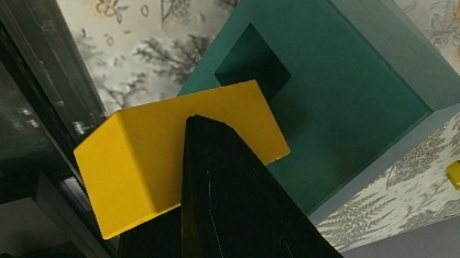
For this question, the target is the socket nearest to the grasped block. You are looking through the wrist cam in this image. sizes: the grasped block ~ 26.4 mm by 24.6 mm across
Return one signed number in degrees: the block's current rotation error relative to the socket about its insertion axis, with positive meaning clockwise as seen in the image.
15

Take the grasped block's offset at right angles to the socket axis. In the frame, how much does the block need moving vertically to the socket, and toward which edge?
18.5 mm, toward the top edge

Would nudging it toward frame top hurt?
No

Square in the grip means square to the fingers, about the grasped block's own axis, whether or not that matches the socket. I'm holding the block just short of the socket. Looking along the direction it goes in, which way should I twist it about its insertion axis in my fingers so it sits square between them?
Counterclockwise

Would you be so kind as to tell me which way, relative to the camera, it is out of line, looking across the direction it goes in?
Toward the camera

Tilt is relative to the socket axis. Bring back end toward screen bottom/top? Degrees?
Toward screen top, 4°

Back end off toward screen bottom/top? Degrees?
Toward screen bottom, 4°

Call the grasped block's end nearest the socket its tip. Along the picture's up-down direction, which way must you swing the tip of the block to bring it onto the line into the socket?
Downward
